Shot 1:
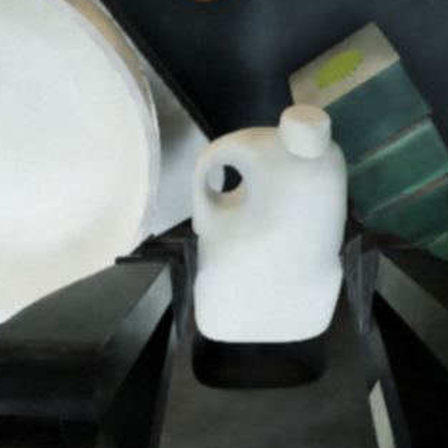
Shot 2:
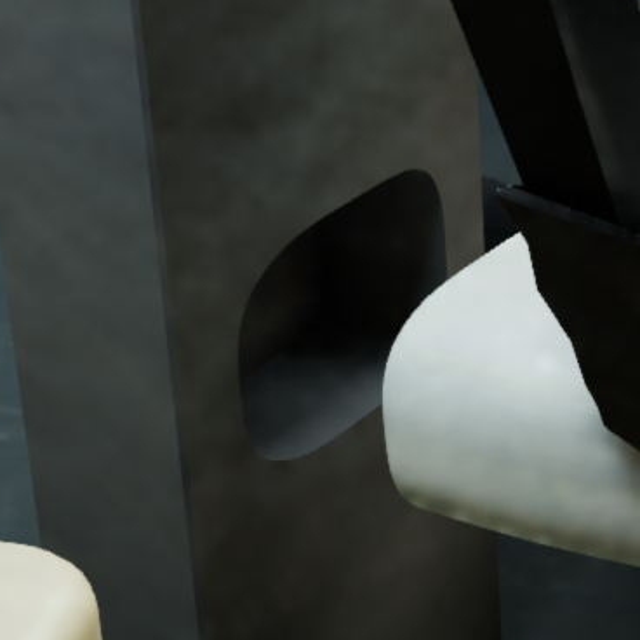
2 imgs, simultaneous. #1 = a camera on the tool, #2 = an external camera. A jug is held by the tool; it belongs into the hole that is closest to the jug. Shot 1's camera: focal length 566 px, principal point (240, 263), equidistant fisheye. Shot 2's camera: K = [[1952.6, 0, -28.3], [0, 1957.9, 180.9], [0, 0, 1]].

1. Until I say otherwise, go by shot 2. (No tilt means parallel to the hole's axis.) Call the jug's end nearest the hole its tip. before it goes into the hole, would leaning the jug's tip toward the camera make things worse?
no
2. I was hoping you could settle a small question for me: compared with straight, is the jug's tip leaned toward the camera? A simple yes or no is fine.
No
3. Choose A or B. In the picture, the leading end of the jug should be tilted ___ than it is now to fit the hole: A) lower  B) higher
B
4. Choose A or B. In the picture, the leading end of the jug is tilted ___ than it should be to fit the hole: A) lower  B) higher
A
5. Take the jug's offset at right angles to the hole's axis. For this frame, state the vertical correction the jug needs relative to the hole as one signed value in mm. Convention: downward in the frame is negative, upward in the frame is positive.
+1.6 mm
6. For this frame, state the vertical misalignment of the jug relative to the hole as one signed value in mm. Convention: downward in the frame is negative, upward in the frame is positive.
-1.6 mm
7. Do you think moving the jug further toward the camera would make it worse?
No
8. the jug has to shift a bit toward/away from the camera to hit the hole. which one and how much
toward, 0.7 mm
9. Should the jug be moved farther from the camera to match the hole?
No
